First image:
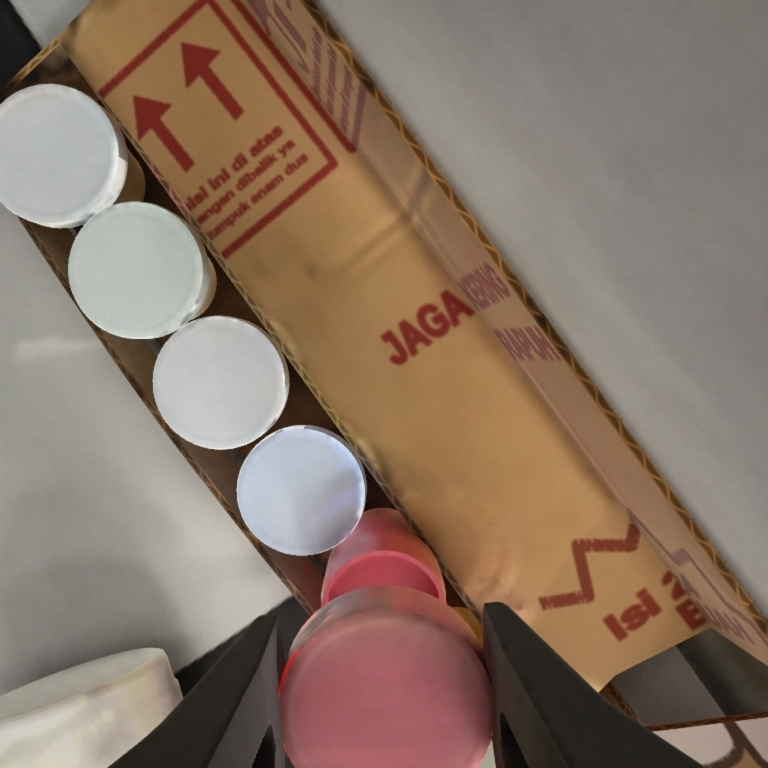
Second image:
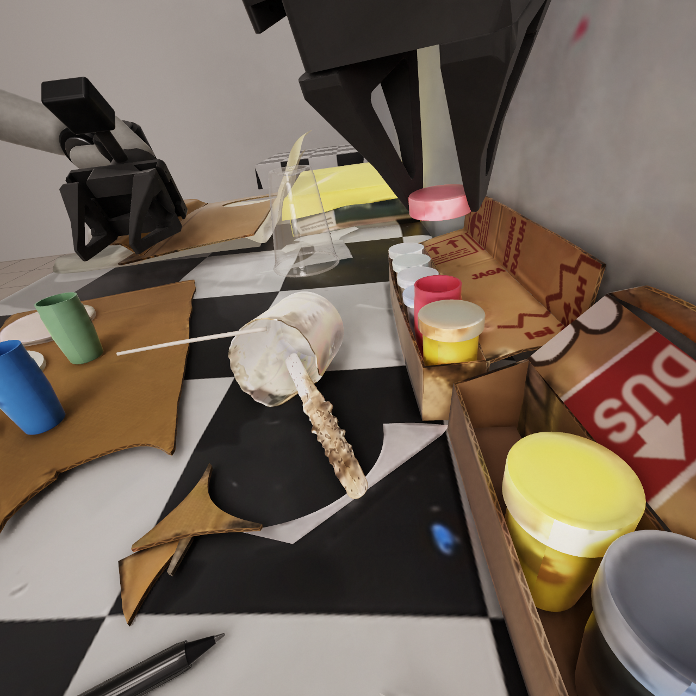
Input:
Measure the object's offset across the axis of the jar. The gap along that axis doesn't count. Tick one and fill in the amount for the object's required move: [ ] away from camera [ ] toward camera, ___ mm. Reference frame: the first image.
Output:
Away from camera, 2.3 mm
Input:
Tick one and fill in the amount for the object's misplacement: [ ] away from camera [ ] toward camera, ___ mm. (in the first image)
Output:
Toward camera, 2.3 mm
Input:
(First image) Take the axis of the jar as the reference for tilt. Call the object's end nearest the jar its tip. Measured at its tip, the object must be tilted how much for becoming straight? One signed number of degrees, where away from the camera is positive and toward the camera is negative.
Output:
+3°
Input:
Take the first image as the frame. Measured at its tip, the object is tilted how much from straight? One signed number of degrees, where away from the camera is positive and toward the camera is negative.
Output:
-3°
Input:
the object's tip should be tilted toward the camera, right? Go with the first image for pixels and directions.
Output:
no
